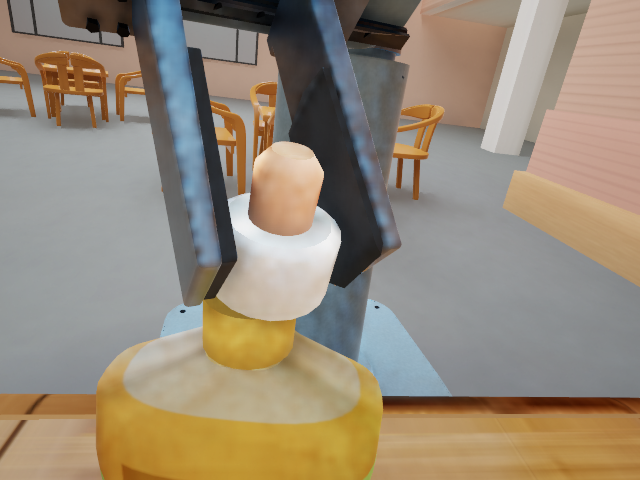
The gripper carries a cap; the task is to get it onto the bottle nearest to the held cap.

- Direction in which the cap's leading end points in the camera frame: [-0.21, 0.81, 0.55]
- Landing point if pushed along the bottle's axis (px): [268, 289]
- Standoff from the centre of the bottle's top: 3.8 mm
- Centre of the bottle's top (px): [251, 291]

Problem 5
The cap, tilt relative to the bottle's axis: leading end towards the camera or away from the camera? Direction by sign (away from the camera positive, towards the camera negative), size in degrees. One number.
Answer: 12

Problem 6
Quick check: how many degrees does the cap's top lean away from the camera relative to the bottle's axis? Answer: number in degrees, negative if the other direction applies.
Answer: -12

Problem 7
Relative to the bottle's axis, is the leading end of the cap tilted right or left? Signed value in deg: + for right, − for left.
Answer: -4

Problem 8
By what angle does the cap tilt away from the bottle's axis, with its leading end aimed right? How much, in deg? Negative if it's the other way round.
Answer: -4
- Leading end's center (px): [269, 277]

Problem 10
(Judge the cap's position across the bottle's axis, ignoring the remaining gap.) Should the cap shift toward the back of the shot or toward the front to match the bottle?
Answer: Toward the front

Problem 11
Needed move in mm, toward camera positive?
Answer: 1.6 mm
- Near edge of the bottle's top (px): [248, 319]
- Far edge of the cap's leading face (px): [271, 243]
